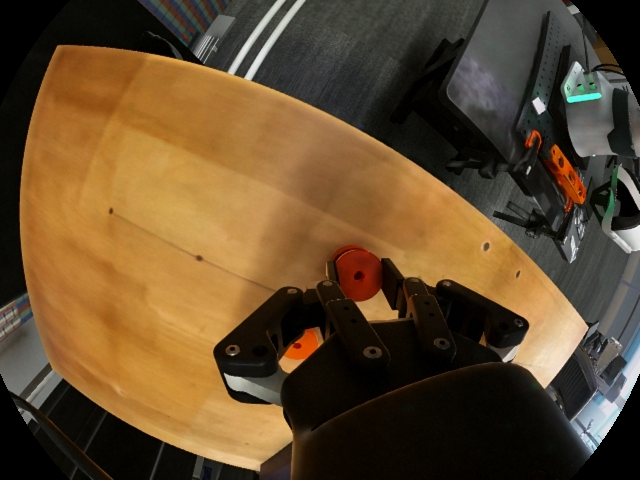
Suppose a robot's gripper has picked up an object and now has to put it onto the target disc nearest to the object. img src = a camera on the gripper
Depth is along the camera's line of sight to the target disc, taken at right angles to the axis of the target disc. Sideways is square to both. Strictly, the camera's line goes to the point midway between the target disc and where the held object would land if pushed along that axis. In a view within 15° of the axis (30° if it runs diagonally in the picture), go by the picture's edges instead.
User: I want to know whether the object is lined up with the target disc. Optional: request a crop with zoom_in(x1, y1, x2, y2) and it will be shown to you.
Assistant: zoom_in(310, 220, 410, 320)
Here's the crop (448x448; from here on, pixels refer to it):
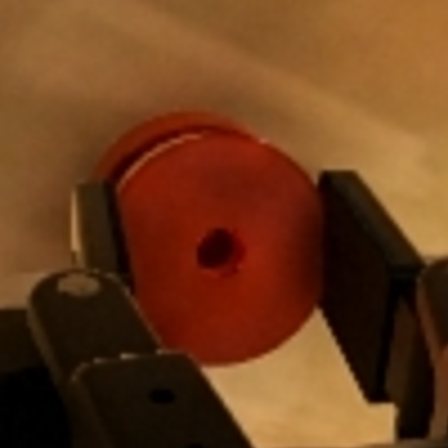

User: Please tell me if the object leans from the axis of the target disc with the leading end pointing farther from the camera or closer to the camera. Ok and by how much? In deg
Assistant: farther, 19°

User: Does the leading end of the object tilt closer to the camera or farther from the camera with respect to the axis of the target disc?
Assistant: farther

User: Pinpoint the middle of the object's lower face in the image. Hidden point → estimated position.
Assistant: (210, 245)

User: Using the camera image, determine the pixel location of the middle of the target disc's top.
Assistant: (195, 228)

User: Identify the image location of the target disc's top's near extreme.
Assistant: (148, 138)

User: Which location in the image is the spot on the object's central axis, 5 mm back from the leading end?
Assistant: (216, 249)

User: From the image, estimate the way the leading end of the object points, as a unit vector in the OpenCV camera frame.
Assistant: [-0.02, 0.03, 1.00]

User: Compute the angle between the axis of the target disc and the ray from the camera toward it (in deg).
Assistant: 28°

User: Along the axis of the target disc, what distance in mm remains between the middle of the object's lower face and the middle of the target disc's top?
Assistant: 8.7 mm

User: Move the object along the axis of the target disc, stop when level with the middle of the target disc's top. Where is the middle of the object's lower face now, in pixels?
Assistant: (199, 224)

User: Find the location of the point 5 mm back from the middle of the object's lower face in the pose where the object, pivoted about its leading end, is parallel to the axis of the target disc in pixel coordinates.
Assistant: (217, 259)
